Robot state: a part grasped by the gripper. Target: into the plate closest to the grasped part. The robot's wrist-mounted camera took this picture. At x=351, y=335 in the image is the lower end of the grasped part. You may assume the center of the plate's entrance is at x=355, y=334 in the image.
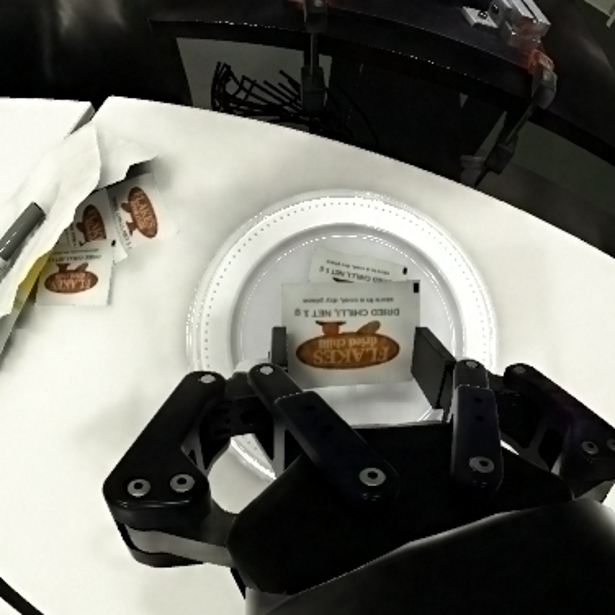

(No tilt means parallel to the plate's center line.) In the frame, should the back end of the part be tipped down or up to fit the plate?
up
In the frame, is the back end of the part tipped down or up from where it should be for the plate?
down
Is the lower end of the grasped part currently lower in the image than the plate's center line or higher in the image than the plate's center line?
lower
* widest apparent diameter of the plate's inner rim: 297 px
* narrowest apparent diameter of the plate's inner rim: 290 px
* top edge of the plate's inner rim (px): x=346, y=196
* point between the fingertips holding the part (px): x=349, y=341
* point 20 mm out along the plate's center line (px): x=363, y=327
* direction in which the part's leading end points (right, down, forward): [-0.01, -0.05, 1.00]
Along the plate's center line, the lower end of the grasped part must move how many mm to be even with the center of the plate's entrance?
Hard to tell at this size: probably 31 to 53 mm. A closer look would settle it.
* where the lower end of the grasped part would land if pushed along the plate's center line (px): x=338, y=347
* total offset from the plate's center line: 12.6 mm
